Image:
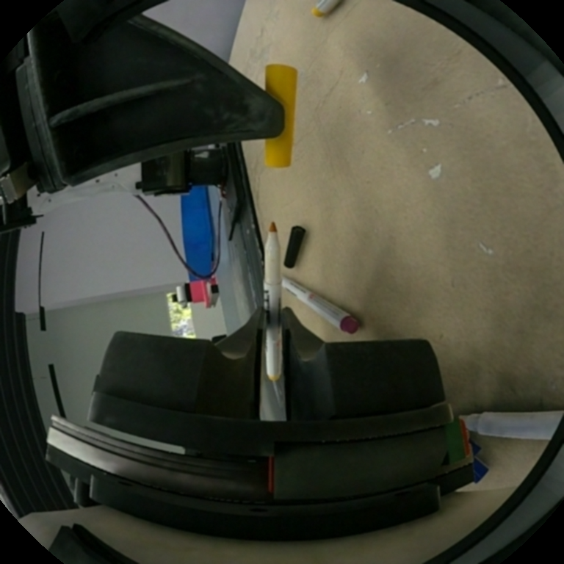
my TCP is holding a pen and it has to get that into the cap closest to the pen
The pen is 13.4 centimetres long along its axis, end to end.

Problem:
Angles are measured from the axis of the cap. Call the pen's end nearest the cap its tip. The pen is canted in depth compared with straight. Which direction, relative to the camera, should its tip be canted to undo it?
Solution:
Toward the camera
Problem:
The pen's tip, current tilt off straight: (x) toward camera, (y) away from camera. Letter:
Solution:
y
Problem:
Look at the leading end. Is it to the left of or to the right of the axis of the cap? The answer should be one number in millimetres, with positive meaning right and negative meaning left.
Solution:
-2
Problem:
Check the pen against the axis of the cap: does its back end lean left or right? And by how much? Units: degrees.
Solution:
right, 1°
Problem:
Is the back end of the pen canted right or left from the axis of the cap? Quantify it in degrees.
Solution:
right, 1°
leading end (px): (273, 221)
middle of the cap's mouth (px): (278, 164)
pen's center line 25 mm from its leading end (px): (273, 266)
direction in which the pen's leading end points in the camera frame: [0.02, -0.79, -0.61]
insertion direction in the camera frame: [0.03, -0.72, -0.70]
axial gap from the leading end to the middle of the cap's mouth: 27 mm
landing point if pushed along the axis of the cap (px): (273, 165)
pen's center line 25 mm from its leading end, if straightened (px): (272, 263)
